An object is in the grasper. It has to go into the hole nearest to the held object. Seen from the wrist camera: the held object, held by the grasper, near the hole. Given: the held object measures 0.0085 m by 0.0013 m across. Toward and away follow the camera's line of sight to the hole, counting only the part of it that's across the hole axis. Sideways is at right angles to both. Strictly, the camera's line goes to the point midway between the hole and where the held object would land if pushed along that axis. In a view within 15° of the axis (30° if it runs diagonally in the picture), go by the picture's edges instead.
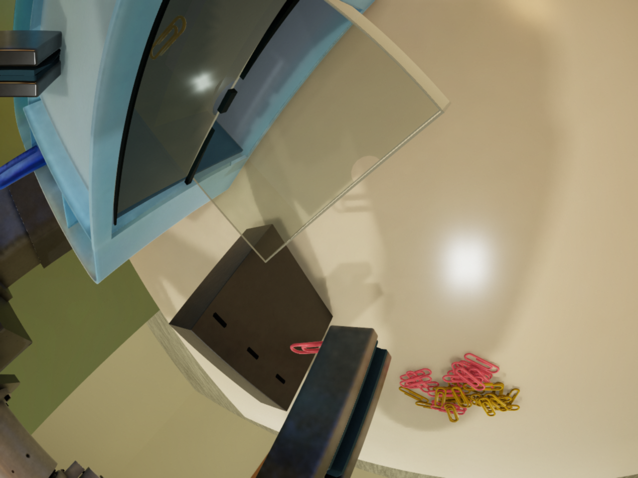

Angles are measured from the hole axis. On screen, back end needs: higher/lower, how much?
Lower, 11°
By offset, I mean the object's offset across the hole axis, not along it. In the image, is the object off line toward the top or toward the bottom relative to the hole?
Toward the top
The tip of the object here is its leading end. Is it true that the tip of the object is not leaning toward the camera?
No
